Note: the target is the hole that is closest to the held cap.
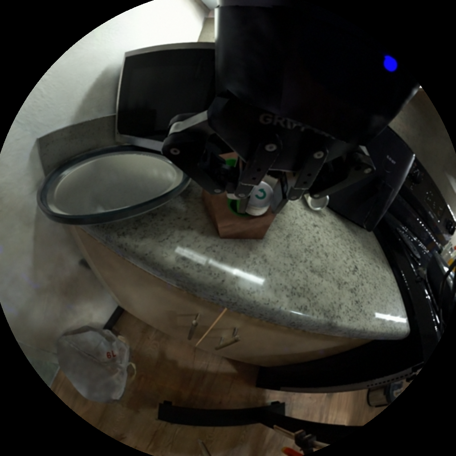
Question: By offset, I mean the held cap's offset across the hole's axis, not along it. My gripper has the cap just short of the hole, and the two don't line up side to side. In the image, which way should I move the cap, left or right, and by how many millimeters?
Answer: Left, 12.2 mm
